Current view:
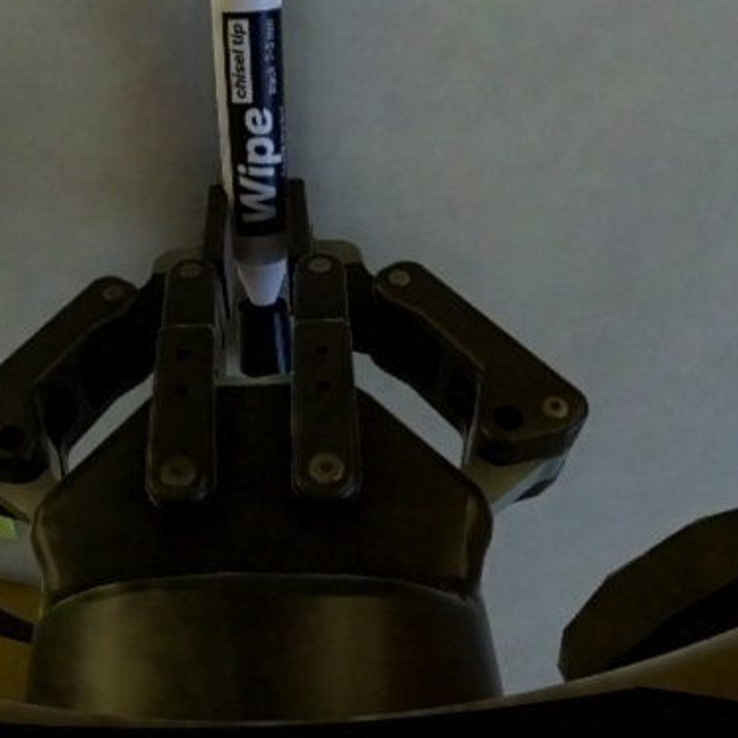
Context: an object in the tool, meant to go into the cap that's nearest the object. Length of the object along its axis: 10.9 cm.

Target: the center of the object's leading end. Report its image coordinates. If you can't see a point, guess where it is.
(263,298)

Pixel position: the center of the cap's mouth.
(262,305)

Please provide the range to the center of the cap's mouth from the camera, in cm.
21.0 cm

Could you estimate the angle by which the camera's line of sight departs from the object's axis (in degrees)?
58°

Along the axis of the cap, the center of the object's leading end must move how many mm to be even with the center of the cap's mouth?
3.7 mm

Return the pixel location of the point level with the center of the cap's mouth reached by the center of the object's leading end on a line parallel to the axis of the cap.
(264,309)

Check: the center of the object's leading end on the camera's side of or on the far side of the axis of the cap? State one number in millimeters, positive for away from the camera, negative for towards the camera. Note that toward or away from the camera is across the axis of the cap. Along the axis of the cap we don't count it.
-3.2

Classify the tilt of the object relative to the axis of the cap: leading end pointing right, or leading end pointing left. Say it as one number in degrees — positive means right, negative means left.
0

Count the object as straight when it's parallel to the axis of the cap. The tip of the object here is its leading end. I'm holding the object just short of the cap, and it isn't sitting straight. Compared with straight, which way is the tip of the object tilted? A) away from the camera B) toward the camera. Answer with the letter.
A

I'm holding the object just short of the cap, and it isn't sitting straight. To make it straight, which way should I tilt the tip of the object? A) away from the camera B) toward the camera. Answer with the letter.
B
